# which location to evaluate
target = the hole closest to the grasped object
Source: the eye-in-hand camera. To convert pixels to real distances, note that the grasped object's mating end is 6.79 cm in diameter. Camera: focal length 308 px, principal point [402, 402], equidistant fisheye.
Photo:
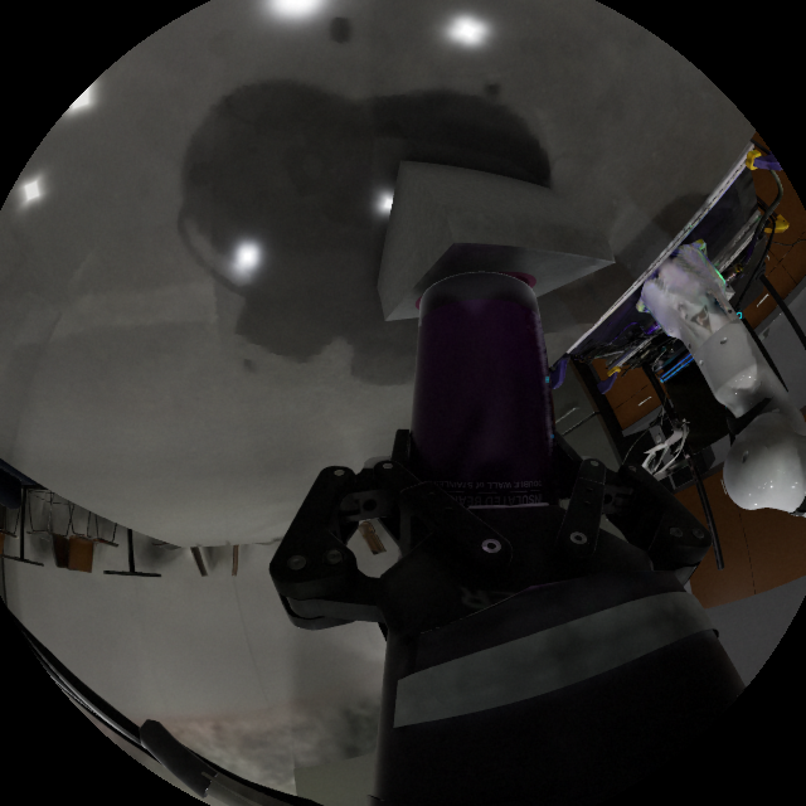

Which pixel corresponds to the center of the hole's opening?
[476, 294]

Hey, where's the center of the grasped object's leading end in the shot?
[478, 303]

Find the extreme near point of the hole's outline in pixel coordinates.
[472, 278]

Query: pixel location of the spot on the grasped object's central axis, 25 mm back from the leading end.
[480, 343]

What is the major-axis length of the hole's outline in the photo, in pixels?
109 px

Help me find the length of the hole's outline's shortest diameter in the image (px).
29 px

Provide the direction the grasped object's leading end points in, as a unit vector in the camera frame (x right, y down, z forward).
[0.04, -0.98, 0.19]

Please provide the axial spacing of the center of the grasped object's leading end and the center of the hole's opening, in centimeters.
1.05 cm

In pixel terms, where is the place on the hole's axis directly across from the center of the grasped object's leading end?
[479, 310]

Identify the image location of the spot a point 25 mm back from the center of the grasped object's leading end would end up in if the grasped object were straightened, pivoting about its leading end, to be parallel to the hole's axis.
[487, 345]

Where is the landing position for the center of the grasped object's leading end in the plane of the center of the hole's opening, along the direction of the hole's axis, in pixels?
[474, 286]

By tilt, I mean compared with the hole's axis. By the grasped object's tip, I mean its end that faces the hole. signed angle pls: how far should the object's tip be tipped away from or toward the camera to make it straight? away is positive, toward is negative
-16°

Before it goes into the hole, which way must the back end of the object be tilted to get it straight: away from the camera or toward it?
The back end must be tilted 16° away from the camera.

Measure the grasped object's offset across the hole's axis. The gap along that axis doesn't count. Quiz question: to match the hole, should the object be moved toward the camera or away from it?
Away from it

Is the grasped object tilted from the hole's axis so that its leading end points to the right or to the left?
Right
